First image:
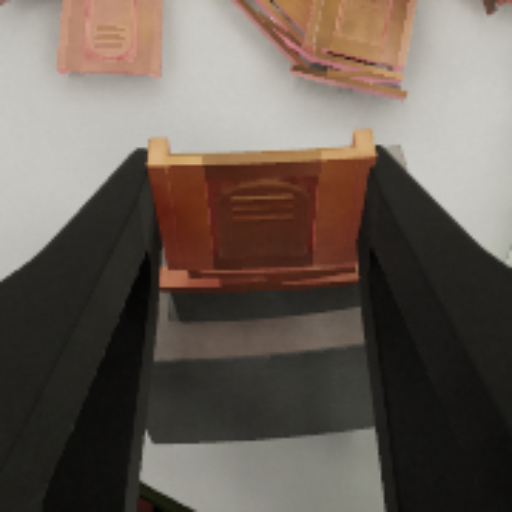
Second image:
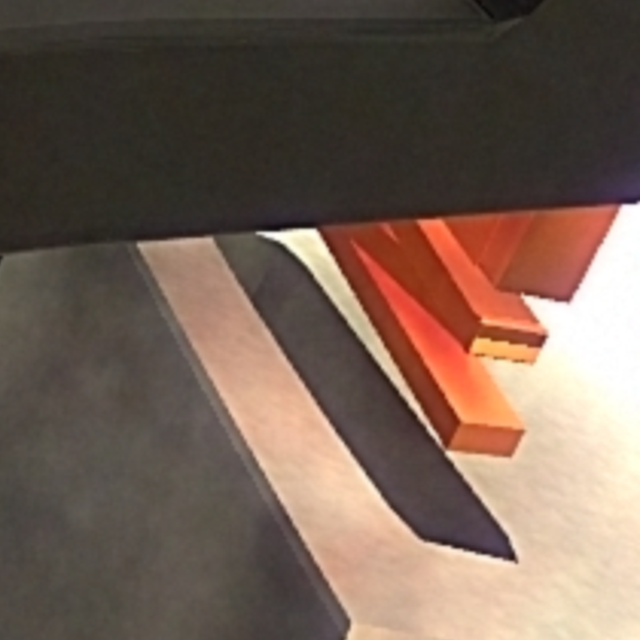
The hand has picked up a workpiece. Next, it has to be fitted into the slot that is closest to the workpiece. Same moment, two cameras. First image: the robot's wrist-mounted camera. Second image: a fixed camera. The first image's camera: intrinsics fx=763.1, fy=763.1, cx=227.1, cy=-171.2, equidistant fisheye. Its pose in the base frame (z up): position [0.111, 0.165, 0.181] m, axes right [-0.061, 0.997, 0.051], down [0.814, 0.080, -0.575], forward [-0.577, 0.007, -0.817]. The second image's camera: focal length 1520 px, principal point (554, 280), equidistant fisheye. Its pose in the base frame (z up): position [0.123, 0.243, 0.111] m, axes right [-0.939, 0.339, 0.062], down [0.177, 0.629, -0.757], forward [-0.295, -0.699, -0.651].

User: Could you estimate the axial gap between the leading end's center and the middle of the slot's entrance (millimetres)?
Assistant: 5.2 mm

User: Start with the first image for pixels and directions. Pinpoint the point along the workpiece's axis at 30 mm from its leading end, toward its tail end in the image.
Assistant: (261, 176)

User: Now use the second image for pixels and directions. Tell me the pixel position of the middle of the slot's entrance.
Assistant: (337, 365)

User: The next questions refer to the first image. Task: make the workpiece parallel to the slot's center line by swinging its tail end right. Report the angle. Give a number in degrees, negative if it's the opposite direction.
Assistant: -4.2

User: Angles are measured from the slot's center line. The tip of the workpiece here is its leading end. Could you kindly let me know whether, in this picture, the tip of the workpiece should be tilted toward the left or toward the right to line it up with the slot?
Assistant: The tip should be tilted toward the right.

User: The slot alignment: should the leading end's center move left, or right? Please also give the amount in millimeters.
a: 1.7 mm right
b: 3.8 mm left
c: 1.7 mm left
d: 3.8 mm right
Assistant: a

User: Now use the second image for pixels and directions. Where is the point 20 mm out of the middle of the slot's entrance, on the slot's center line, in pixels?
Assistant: (513, 71)

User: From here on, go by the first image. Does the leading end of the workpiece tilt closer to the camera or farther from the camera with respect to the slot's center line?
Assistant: Farther

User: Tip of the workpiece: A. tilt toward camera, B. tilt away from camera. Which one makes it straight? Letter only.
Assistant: A

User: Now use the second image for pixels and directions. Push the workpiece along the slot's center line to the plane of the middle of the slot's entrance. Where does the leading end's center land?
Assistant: (328, 350)

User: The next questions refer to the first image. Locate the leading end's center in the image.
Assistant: (263, 280)

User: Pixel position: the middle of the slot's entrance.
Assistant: (276, 297)

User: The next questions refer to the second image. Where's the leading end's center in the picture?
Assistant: (370, 278)

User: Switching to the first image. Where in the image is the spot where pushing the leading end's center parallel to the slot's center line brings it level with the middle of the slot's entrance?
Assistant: (266, 298)

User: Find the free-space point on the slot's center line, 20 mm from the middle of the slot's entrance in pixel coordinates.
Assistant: (264, 222)
